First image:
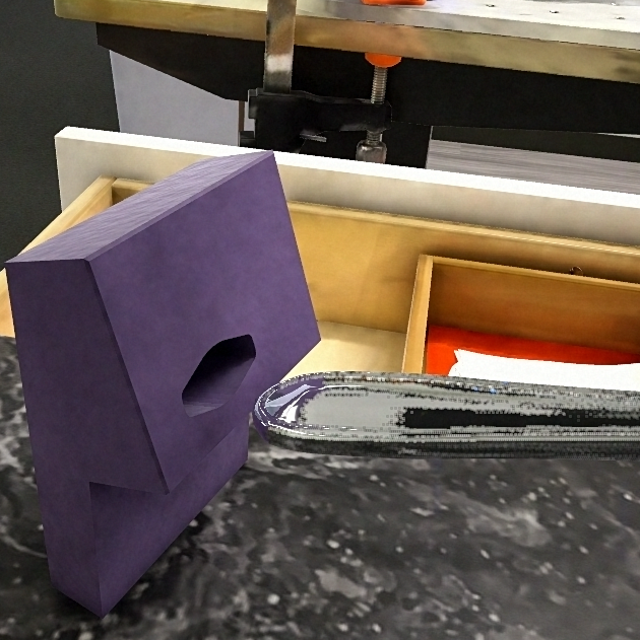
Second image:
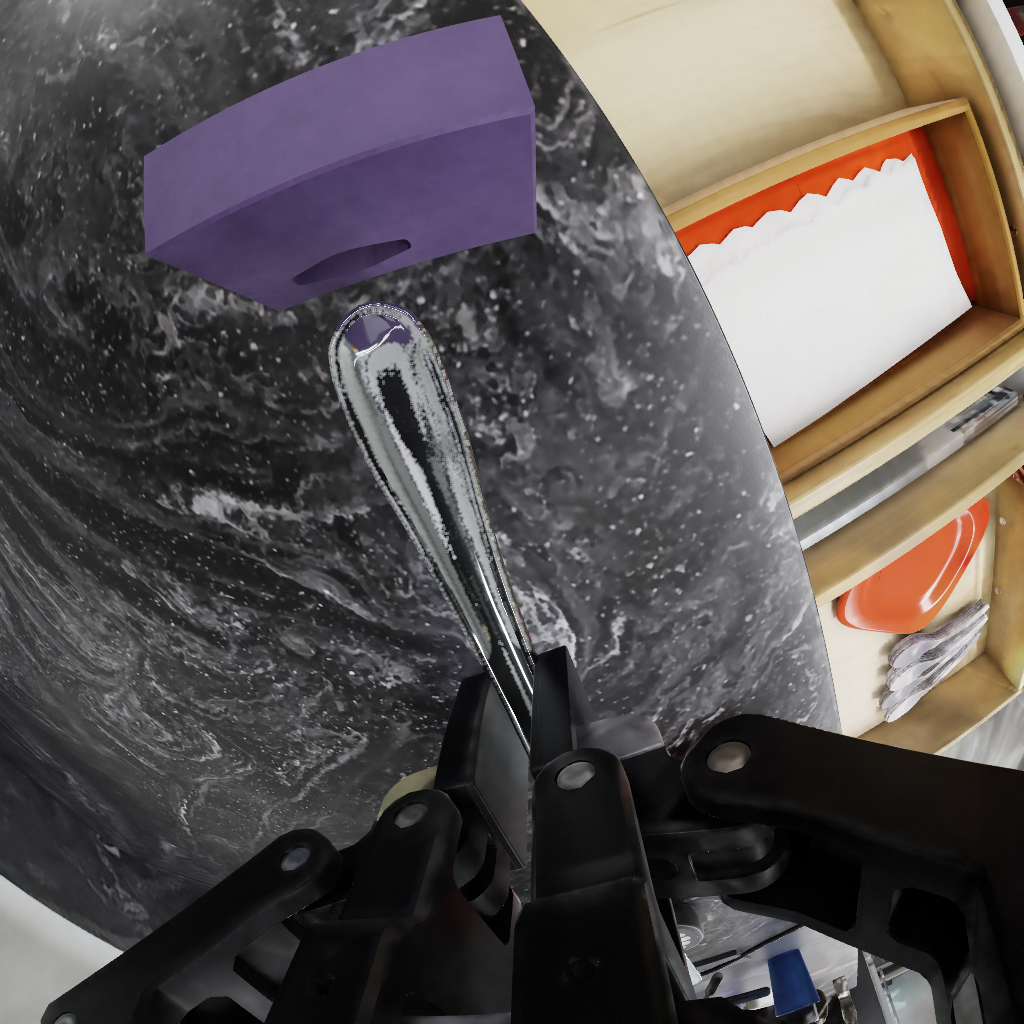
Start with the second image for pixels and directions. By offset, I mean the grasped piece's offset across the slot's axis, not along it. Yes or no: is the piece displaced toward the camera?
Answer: No
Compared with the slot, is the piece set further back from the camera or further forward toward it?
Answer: Further back
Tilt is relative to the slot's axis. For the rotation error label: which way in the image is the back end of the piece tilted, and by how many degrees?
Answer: Right, 9°
